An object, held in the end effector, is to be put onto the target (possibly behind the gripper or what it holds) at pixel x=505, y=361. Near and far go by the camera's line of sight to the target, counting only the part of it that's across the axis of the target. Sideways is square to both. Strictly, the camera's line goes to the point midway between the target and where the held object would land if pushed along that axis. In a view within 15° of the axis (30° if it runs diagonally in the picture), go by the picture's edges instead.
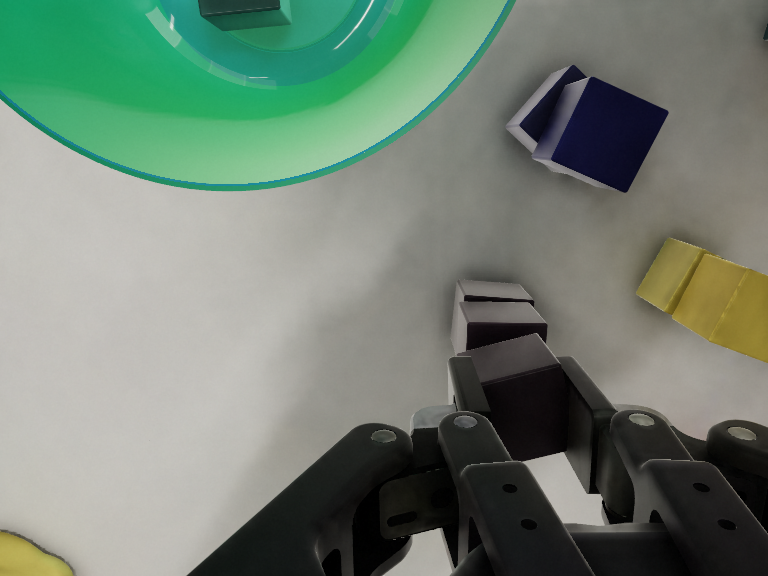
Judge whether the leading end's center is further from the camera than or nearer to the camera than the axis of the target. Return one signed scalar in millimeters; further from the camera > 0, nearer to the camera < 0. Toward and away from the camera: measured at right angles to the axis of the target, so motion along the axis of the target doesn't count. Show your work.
Leading end at [505, 380], target at [505, 361]
Gap along the axis ≈ 8.2 mm
Pushed straight on, it lands at [500, 369]
Its miss has a component of 5.4 px further from the camera
Scale that way ≈ 2.88 px/mm
Offset = 5.4 / 2.88 = 1.9 mm
Answer: 1.9

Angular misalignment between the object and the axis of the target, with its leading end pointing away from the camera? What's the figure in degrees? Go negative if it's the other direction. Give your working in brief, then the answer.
If it were straight, the object would be seen about 26° from end-on
It's seen about 26° from end-on
Its rear end leans 26 - 26 = 0°
Answer: 0

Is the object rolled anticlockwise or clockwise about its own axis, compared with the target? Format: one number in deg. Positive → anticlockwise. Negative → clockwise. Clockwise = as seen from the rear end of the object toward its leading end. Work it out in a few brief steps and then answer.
Across its leading end, its midline runs from [465, 390] to [545, 369]
Matched to the target, that would run from [463, 379] to [546, 380]
So it's rolled about 16° anticlockwise
Answer: 16

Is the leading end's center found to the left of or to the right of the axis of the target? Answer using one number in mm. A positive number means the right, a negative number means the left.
-2.8

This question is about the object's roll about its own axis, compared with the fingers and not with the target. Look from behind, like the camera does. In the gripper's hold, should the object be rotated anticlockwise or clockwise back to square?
It should be rotated clockwise by 15 degrees.

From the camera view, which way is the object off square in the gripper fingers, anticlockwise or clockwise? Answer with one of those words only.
anticlockwise
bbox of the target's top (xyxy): [463, 322, 549, 398]
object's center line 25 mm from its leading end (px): [523, 418]
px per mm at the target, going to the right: 3.1
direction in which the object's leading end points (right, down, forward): [0.01, -0.24, 0.97]
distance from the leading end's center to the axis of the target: 3.4 mm
